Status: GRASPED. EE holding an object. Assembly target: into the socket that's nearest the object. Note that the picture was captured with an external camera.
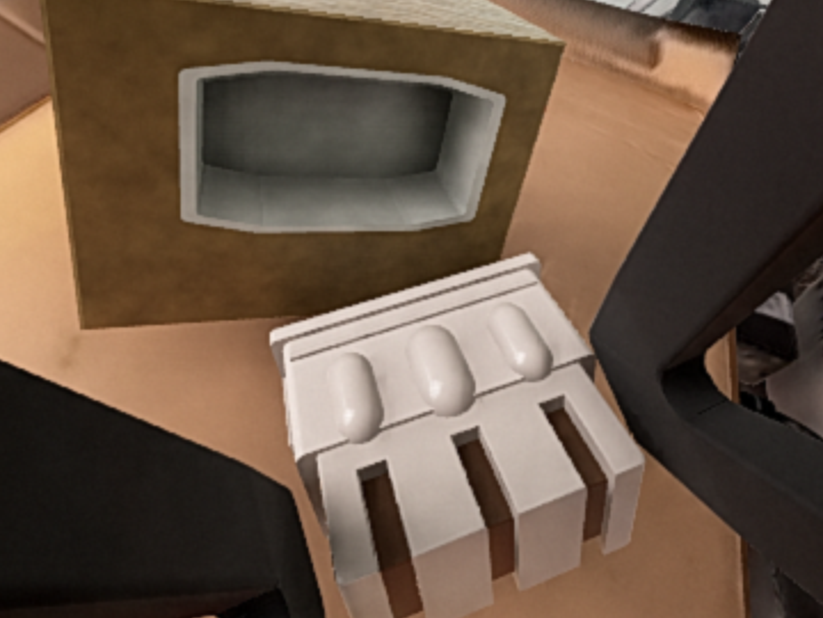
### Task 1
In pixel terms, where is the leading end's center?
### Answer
(414, 334)

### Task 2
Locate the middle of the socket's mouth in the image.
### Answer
(349, 156)

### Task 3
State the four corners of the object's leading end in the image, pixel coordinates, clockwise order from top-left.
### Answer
(267, 330), (533, 250), (532, 338), (299, 417)

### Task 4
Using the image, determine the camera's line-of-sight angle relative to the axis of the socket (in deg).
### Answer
29

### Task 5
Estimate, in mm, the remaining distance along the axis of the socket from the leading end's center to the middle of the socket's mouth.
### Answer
11.6 mm

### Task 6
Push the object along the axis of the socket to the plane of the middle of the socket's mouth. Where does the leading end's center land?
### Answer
(397, 288)

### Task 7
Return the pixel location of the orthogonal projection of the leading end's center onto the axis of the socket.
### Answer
(364, 195)

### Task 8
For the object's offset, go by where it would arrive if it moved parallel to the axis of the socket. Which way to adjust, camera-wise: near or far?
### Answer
Near.

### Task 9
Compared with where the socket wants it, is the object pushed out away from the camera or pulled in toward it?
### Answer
Pushed out

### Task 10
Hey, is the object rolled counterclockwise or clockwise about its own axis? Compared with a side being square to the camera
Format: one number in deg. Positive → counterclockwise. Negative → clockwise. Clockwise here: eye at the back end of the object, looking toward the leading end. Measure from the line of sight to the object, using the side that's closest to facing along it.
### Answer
-9

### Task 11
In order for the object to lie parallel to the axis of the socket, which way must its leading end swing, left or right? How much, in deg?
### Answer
1° right

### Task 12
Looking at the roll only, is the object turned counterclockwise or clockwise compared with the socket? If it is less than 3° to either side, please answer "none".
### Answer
counterclockwise

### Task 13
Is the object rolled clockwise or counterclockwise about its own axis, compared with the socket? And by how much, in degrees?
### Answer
17° counterclockwise

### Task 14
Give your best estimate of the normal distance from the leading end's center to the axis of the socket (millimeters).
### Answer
29.3
